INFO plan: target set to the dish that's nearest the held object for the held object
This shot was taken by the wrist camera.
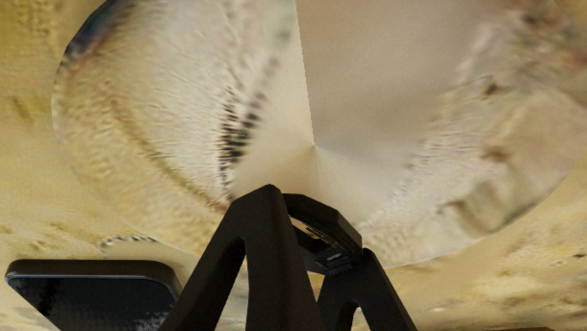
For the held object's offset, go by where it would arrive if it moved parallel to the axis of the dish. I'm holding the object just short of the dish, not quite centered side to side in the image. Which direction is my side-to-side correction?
Rightward.

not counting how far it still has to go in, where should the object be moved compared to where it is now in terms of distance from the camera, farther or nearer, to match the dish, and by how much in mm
nearer, 5 mm

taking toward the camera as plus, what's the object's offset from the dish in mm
-5 mm

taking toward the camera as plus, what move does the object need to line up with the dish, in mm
+5 mm
